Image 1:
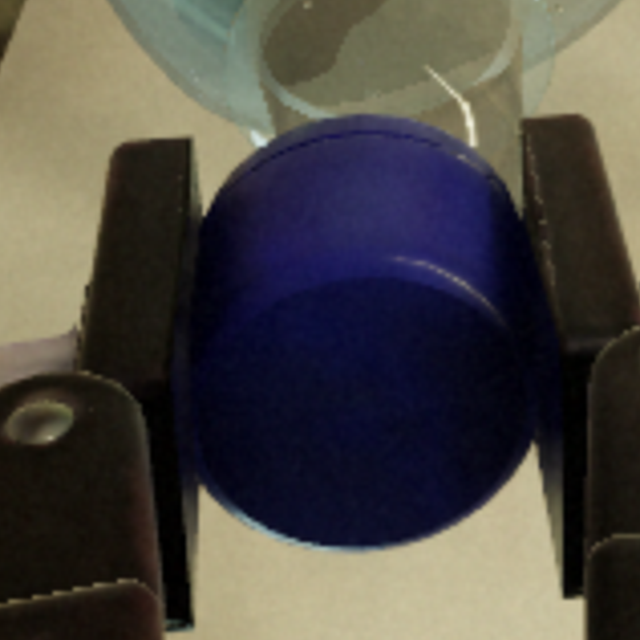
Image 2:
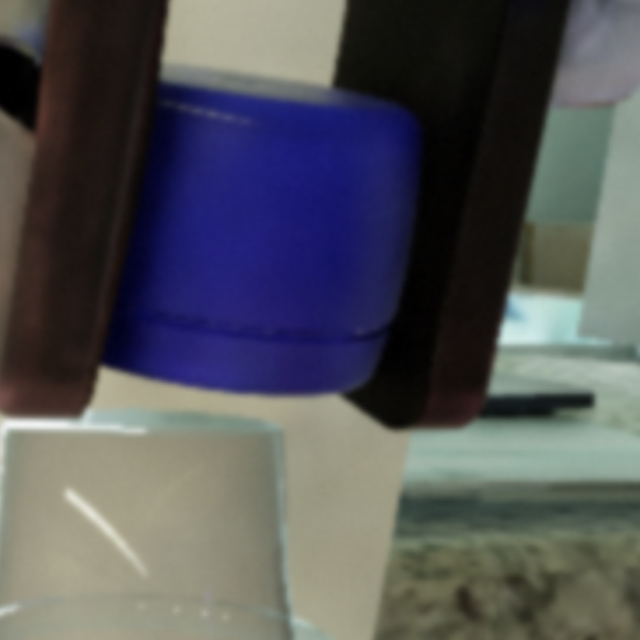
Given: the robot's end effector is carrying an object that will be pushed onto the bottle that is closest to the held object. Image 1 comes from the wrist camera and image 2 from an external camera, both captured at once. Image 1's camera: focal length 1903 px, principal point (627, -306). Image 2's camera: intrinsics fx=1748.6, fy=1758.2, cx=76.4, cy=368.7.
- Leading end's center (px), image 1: (361, 249)
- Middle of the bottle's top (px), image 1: (410, 194)
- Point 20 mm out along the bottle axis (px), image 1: (433, 365)
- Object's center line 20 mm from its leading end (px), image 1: (363, 401)
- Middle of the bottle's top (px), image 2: (143, 425)
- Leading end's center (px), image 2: (200, 349)
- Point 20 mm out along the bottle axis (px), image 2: (149, 176)
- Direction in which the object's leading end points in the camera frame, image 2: [-0.14, 0.96, 0.24]
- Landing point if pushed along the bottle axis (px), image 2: (198, 422)
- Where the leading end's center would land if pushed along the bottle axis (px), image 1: (356, 200)
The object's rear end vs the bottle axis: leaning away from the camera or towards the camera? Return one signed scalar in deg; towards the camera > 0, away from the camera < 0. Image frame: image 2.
7.6
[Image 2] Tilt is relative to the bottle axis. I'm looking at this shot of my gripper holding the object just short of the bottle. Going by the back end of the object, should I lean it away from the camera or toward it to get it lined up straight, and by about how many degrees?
Away from the camera, 7.6°
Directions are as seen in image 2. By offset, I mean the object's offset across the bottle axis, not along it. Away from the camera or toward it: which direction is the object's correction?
Toward the camera.
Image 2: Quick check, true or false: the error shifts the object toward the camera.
False
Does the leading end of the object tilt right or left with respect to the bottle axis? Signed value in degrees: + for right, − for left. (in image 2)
-7.5
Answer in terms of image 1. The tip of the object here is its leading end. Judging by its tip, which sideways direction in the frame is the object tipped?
Right
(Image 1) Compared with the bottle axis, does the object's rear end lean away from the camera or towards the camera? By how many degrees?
Towards, 10.3 degrees
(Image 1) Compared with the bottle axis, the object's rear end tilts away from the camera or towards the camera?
Towards
